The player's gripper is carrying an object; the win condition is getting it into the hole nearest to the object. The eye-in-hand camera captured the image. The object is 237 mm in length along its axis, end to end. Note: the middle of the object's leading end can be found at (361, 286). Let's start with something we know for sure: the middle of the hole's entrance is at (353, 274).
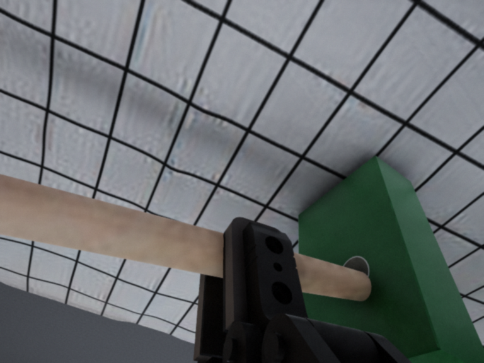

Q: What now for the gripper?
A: Swing the object's tail end 12° toward the top of the picture and 5° away from the viewer, pivoting on its leading end. Shift the object 3 mm toward the top of the picture and 11 mm away from the viewer. Then guide it straight in.
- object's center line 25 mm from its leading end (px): (316, 276)
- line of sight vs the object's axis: 44°
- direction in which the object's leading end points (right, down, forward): [0.88, 0.30, 0.37]
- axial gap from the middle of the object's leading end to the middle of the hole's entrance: 3 mm
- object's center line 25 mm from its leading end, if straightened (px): (319, 262)
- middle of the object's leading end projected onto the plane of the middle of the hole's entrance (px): (366, 289)
